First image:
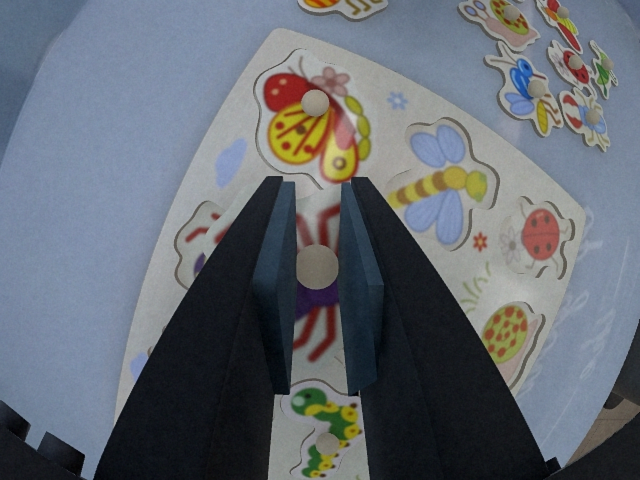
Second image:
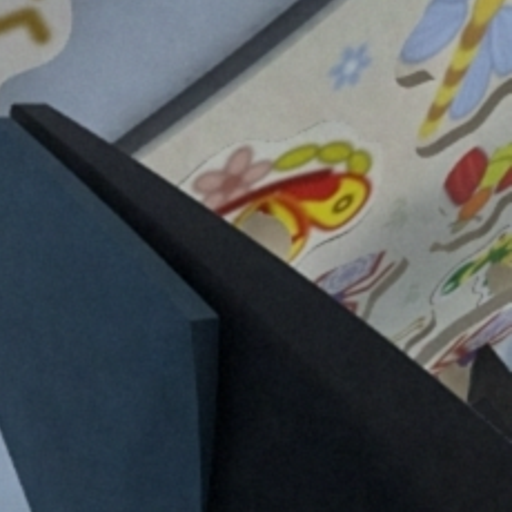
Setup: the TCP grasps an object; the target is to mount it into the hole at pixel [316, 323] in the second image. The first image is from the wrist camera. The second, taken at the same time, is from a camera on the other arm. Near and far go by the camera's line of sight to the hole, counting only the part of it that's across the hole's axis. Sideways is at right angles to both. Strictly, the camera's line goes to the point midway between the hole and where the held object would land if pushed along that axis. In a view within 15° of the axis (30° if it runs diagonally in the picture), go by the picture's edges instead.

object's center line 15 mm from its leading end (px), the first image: (308, 285)
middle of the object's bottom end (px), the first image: (309, 276)
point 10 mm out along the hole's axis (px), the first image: (235, 267)
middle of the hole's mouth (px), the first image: (241, 264)
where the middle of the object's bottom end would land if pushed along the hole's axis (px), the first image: (309, 263)
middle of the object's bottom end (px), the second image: (441, 362)
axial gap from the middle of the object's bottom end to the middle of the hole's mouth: 35.3 mm
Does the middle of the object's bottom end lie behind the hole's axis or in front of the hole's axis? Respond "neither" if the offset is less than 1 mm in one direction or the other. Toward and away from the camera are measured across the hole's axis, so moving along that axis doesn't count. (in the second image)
in front
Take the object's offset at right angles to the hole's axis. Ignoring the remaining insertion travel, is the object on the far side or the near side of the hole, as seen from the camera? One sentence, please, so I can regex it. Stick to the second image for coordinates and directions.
It is on the near side.
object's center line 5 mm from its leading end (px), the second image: (448, 378)
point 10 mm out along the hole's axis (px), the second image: (329, 351)
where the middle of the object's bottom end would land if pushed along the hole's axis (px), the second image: (384, 258)
